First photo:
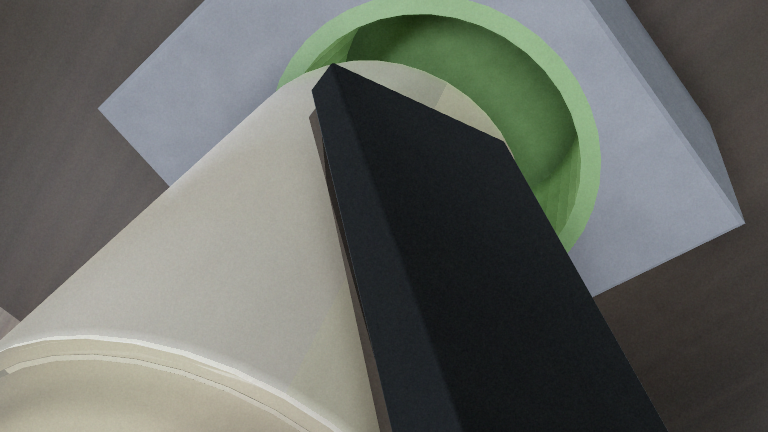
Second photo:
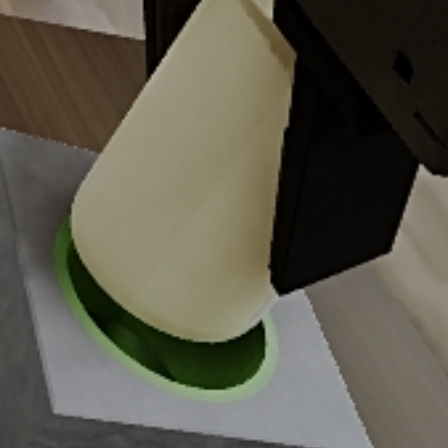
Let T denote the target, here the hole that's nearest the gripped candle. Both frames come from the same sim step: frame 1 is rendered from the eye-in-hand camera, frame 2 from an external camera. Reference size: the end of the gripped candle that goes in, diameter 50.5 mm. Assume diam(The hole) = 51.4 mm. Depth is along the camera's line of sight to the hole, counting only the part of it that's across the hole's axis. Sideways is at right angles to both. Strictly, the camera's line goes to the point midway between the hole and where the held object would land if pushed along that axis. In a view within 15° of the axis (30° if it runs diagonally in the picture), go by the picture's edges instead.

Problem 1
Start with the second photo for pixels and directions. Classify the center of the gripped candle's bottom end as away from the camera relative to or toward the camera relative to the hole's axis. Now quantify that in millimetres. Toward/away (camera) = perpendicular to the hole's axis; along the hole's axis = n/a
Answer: Away, 7.4 mm

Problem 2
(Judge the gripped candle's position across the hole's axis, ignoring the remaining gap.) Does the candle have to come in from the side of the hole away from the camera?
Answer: Yes

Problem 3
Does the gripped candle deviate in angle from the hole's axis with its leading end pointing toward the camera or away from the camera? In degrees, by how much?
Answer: Away, 1°

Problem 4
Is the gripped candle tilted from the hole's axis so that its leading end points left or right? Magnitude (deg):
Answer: Right, 1°
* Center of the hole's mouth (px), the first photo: (425, 166)
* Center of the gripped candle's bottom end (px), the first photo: (381, 195)
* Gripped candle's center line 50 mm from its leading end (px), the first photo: (275, 390)
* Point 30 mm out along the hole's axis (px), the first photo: (380, 256)
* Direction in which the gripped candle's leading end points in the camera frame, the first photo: [0.24, -0.48, 0.84]
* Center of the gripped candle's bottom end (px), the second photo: (164, 259)
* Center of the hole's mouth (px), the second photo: (169, 295)
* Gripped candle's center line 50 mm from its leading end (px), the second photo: (282, 99)
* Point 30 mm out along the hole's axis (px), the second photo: (240, 203)
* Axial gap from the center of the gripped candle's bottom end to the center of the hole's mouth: 1.8 mm
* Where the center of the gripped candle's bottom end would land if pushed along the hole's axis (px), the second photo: (160, 264)
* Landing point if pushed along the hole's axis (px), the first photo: (383, 190)
